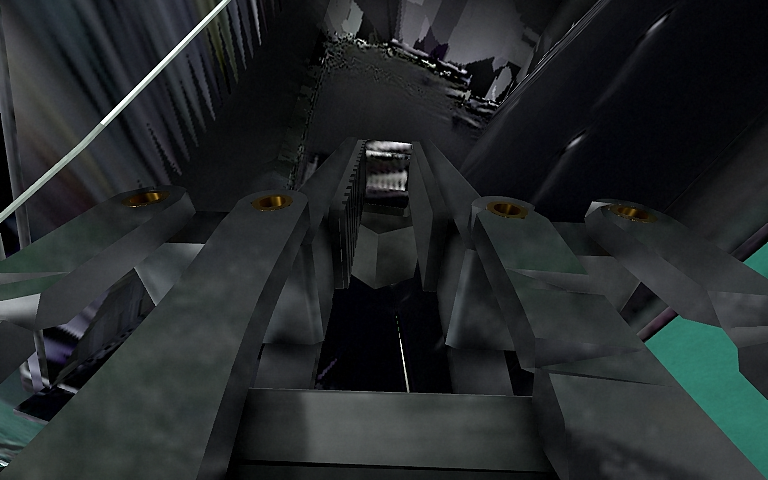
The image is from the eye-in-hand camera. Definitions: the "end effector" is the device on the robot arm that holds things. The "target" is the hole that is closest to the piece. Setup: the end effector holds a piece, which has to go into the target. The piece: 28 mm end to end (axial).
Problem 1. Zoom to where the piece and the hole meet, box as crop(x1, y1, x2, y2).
crop(300, 110, 450, 260)
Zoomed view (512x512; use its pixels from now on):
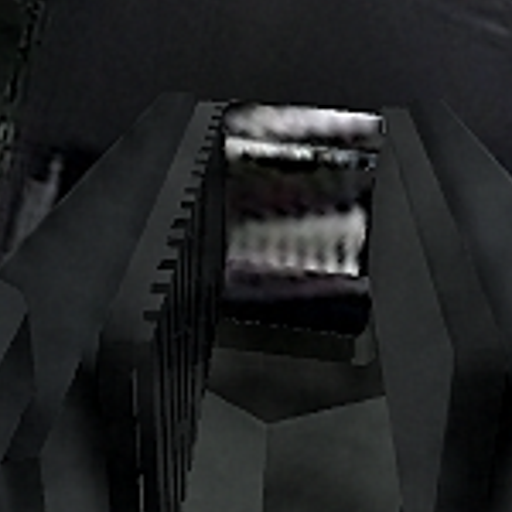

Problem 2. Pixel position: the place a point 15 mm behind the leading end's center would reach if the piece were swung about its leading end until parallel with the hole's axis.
[299, 200]

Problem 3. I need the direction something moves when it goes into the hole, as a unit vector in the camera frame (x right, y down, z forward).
[-0.06, 0.73, 0.68]

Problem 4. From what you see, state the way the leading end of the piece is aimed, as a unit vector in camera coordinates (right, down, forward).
[-0.08, 0.65, 0.75]

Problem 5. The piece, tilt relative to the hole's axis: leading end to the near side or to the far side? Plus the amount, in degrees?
Far side, 6 deg

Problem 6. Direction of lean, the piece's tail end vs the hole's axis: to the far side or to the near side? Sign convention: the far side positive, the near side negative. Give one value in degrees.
-6

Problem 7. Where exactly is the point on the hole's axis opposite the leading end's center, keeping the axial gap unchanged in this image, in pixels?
[289, 304]

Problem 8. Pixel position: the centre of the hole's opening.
[288, 320]

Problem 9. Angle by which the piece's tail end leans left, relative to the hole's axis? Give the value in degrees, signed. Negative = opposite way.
-1

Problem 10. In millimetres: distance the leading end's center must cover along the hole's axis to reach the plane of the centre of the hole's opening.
2.5 mm

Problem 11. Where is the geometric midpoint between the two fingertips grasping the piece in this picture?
[299, 196]
